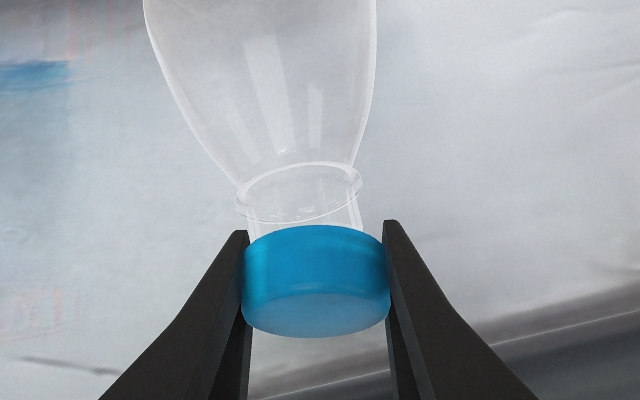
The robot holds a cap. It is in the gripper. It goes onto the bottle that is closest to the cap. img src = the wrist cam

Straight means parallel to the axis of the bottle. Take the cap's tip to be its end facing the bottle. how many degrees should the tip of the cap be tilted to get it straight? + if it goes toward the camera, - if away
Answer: +8°

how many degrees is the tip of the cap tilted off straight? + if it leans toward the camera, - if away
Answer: -8°

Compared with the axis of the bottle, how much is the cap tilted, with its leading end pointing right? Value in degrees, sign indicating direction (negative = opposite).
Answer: 9

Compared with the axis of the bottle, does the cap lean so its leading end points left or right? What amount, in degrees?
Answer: 9 deg right
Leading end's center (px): [314, 257]
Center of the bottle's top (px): [309, 245]
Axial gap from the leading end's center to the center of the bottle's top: 0.3 cm
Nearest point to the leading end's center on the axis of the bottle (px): [311, 258]
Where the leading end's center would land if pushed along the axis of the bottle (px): [311, 244]
